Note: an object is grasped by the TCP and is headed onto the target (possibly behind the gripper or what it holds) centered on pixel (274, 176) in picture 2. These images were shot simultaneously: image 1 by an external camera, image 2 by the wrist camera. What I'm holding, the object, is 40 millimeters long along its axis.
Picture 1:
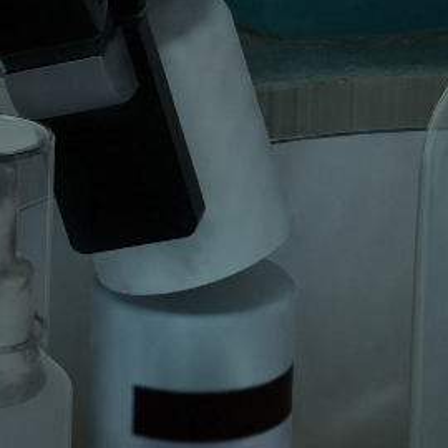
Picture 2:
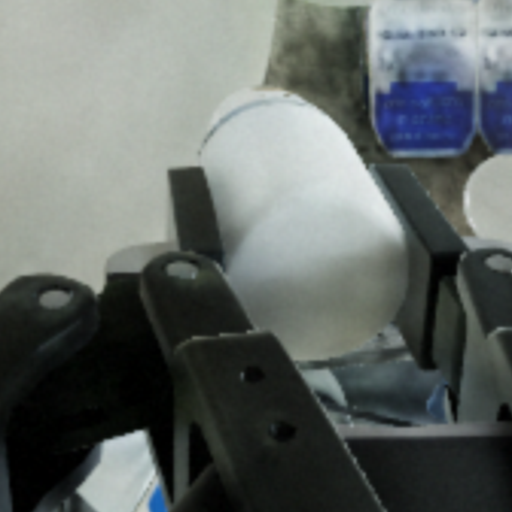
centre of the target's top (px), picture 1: (194, 277)
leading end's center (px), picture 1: (196, 247)
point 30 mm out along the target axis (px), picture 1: (199, 106)
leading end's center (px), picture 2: (275, 179)
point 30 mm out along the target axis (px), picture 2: (280, 199)
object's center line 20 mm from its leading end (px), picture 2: (291, 224)
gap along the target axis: 5.4 mm
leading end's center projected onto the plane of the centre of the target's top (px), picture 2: (273, 175)
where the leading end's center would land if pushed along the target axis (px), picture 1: (195, 277)

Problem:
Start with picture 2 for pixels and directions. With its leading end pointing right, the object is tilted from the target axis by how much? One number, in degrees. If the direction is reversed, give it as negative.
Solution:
-7

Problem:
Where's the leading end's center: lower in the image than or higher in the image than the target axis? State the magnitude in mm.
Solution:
0.1 mm higher

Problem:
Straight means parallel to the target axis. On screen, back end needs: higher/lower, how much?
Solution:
Higher, 17°

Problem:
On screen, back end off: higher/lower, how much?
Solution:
Lower, 17°
